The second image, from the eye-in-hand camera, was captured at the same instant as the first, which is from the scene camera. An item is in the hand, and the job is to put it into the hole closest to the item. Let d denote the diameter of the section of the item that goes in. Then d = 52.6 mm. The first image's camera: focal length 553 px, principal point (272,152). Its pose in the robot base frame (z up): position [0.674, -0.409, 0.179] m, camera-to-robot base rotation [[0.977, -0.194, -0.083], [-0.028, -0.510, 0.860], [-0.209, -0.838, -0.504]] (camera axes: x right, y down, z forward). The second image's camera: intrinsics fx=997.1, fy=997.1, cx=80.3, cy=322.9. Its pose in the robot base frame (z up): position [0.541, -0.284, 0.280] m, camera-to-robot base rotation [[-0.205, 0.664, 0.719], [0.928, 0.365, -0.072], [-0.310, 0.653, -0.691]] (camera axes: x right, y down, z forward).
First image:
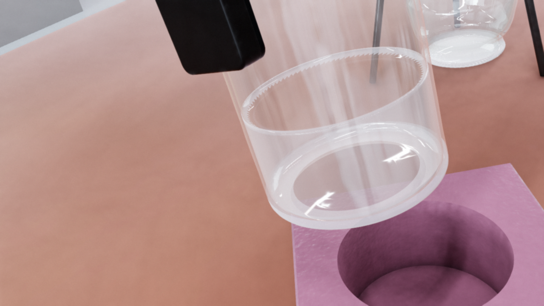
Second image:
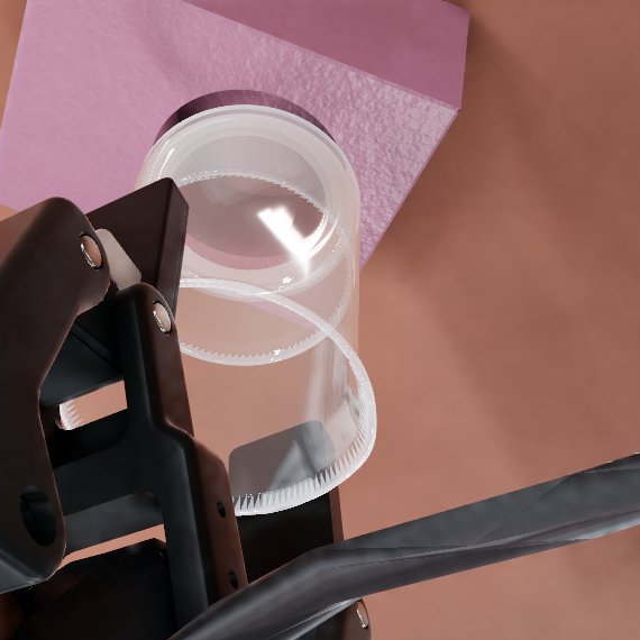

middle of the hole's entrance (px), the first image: (421,252)
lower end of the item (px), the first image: (356,178)
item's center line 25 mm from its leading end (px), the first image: (335,101)
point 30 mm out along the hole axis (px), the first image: (414,175)
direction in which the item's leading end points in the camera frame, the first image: [0.29, 0.86, 0.43]
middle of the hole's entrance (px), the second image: (245,178)
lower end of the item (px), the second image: (245,201)
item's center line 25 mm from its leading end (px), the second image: (235,262)
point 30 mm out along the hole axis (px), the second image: (222,244)
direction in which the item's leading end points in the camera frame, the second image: [0.22, -0.62, 0.75]
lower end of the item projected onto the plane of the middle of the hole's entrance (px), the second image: (270,131)
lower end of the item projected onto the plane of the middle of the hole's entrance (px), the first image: (369,259)
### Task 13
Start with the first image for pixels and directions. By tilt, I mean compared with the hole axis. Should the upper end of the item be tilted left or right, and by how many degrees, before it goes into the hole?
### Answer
Right, 5 degrees
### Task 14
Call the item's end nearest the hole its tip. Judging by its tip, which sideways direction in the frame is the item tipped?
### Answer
Right
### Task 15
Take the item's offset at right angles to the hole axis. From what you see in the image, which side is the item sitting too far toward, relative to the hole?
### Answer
The left
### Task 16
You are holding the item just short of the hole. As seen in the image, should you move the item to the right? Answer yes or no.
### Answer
Yes
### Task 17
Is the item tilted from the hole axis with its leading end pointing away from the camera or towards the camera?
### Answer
towards
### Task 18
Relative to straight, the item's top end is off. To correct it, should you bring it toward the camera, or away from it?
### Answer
toward
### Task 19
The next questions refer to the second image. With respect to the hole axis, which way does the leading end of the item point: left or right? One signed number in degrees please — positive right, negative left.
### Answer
-5
